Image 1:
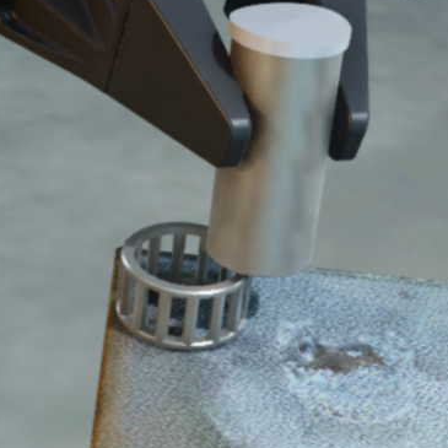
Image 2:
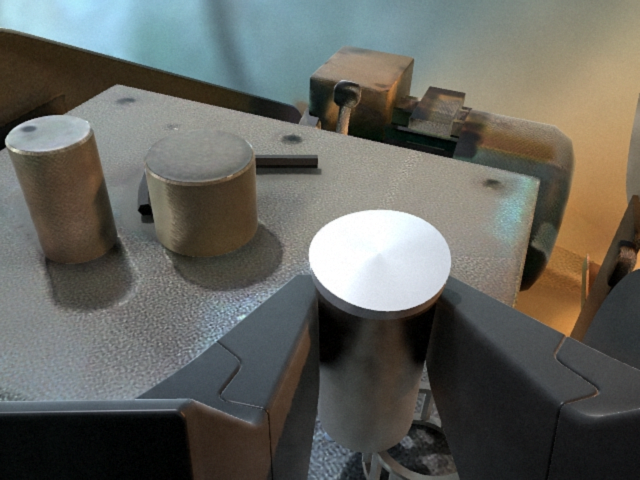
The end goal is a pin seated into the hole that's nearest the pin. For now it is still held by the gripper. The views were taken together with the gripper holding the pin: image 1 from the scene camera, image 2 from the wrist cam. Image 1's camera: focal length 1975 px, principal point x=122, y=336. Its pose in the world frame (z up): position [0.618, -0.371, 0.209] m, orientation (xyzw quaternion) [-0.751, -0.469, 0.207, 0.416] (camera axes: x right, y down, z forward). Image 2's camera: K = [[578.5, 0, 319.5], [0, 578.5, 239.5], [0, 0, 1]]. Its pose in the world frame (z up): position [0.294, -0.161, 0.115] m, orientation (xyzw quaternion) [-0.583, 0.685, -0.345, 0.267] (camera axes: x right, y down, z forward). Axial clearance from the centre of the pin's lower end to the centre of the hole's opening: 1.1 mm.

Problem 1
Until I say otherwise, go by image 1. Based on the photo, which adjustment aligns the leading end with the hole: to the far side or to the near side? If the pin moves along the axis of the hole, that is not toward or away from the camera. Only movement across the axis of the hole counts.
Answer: Near side
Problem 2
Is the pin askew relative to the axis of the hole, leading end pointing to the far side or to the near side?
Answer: Near side
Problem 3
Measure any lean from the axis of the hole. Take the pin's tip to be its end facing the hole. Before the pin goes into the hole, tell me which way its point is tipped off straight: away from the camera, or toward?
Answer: Toward
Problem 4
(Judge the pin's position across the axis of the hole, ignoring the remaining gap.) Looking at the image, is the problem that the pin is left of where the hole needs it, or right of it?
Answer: It's right of it.
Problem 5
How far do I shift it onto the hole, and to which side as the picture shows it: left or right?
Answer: 13.0 mm to the left
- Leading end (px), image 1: x=258, y=254
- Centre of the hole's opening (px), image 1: x=187, y=256
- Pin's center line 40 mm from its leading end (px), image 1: x=286, y=52
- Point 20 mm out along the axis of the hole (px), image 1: x=198, y=162
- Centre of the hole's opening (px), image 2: x=427, y=429
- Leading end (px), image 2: x=365, y=408
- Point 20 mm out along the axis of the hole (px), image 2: x=443, y=365
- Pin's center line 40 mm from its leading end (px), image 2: x=377, y=278
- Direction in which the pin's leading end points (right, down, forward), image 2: [0.01, 0.72, 0.69]
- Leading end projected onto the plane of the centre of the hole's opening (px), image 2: x=364, y=412
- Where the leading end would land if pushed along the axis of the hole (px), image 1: x=257, y=260
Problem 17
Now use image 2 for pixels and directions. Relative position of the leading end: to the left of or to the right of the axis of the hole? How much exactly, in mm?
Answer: Left, 13.1 mm
